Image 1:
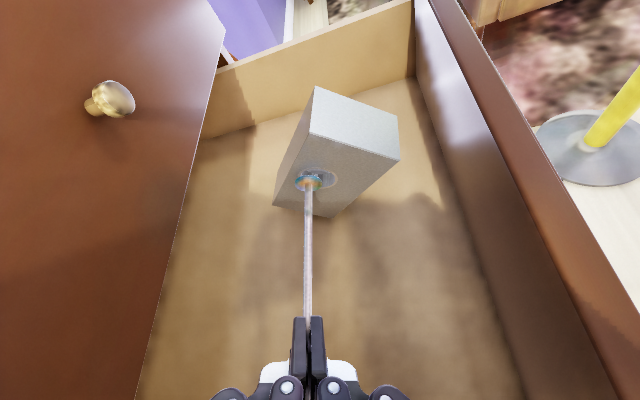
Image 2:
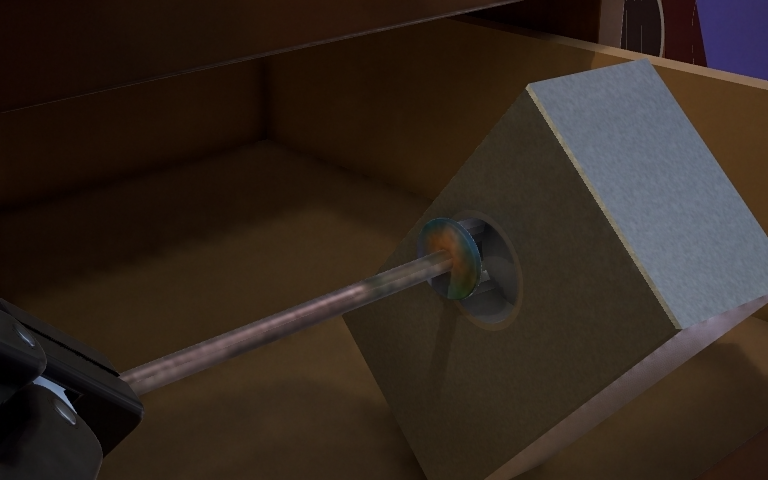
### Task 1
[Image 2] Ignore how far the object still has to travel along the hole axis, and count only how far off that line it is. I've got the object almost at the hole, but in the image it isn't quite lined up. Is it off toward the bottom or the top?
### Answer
top
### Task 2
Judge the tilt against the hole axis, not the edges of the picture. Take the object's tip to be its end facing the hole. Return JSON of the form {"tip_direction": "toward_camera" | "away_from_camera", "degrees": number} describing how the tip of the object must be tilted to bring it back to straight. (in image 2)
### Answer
{"tip_direction": "toward_camera", "degrees": 4}
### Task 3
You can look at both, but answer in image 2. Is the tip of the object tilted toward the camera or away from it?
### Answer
away
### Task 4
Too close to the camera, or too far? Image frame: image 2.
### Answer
Too far.
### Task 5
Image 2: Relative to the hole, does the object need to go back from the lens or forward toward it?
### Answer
Forward toward the lens, 3.9 mm.
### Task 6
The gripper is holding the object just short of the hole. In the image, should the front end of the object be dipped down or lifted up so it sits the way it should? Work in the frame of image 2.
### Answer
down
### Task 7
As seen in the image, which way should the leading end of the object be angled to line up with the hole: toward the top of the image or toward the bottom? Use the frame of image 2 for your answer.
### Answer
bottom
